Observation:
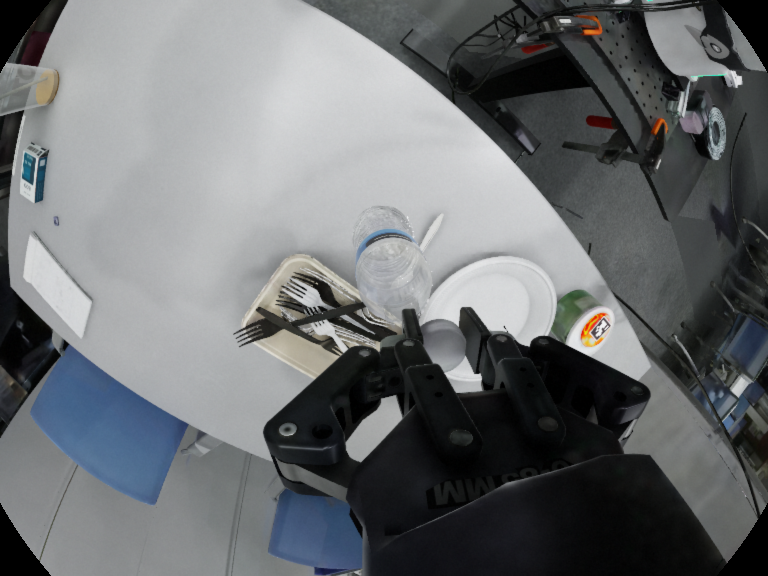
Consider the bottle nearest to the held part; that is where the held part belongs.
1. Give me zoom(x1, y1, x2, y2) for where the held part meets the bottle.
zoom(380, 260, 500, 380)
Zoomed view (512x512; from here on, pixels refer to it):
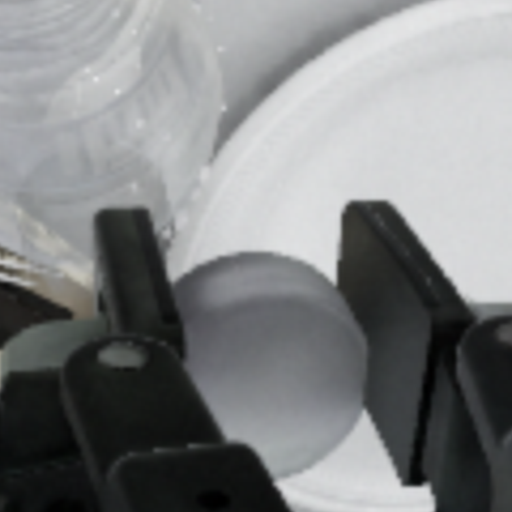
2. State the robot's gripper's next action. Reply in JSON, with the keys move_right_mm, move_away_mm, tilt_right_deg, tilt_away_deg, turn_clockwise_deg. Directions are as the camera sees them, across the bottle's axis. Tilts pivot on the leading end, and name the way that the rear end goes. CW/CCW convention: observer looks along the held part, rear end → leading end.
{"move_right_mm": -15.0, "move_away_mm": 0.6, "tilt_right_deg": 0, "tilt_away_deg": 7, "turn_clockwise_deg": 0}
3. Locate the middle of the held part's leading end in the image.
(243, 346)
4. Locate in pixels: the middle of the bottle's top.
(98, 238)
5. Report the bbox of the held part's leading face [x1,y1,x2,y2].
[133, 247, 349, 438]
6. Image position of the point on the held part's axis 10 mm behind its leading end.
(258, 386)
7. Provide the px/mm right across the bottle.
6.4
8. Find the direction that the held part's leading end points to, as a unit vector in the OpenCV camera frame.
[-0.05, -0.36, 0.93]
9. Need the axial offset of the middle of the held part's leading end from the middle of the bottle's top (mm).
35.8 mm
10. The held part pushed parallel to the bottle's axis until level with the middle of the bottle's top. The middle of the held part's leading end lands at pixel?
(189, 206)
